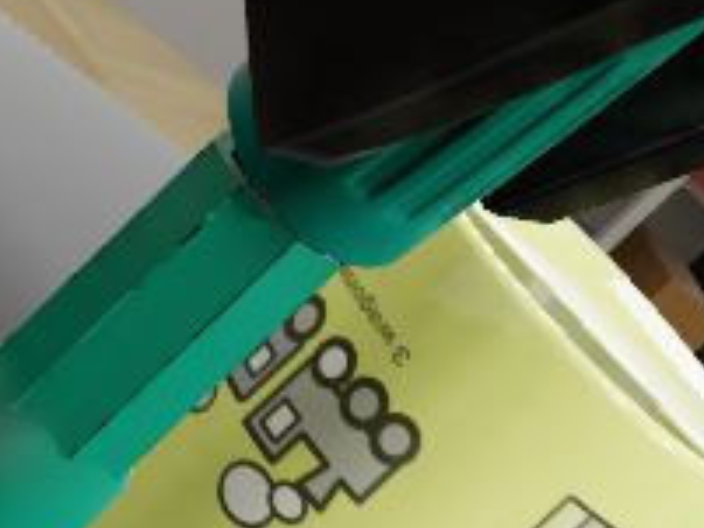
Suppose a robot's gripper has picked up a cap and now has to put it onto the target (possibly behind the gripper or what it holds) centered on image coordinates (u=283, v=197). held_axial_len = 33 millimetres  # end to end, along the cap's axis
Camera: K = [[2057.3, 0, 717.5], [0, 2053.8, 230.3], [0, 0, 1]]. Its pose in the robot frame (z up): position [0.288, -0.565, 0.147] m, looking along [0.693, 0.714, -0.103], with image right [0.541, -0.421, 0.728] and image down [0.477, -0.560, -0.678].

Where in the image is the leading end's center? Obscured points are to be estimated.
(323,160)
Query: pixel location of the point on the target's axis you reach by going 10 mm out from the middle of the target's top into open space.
(386,98)
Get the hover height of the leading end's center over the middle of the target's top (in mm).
4
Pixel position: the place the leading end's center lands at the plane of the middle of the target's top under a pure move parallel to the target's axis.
(285,196)
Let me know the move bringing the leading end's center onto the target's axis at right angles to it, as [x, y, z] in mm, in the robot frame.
[-0.3, -0.3, 0.0]
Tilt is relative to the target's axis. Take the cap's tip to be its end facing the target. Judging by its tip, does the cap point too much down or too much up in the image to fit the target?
up
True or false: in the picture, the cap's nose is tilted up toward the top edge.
True
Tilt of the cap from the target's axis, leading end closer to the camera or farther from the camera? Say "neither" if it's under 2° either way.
Farther
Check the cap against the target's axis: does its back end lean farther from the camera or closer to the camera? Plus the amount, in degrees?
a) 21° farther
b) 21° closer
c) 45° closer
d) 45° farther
b
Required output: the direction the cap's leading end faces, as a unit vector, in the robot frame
[0.11, 0.36, -0.93]
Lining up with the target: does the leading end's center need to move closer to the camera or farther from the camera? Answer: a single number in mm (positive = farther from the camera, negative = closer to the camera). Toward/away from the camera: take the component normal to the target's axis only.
0
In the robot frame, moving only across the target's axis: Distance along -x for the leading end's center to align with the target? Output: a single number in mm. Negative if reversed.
0
